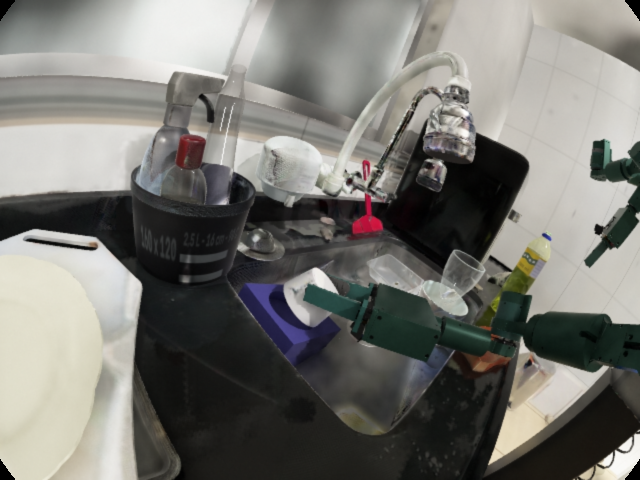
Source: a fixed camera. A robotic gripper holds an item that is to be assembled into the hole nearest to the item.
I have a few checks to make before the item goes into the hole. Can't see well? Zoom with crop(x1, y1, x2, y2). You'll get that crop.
crop(230, 250, 340, 360)
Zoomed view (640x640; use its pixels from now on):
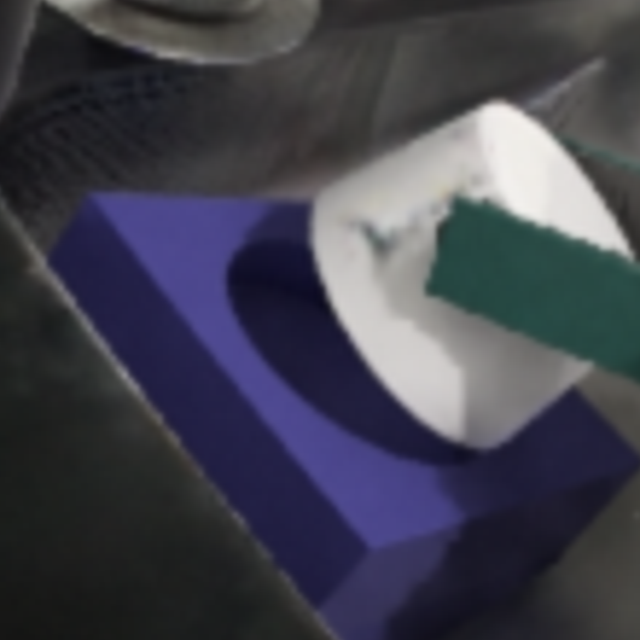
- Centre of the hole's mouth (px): (362, 348)
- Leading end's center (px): (415, 314)
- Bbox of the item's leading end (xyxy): [310, 184, 512, 449]
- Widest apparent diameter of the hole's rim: 320 px
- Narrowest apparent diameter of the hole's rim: 142 px
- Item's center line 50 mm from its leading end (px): (566, 212)
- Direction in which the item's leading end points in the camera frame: [-0.78, 0.58, 0.22]
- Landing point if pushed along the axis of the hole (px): (381, 357)
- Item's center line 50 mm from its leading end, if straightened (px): (527, 172)
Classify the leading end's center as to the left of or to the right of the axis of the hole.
Right
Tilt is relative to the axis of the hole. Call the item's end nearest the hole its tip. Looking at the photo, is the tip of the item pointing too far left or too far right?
It's pointing too far left.
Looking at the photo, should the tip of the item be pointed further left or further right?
It should be pointed further right.
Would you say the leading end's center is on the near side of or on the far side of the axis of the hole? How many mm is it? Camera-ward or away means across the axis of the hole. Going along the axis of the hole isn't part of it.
Can't tell exactly from this view: probably between 1.0 mm to the near side and 13.0 mm to the far side. A closer look or another angle would help.
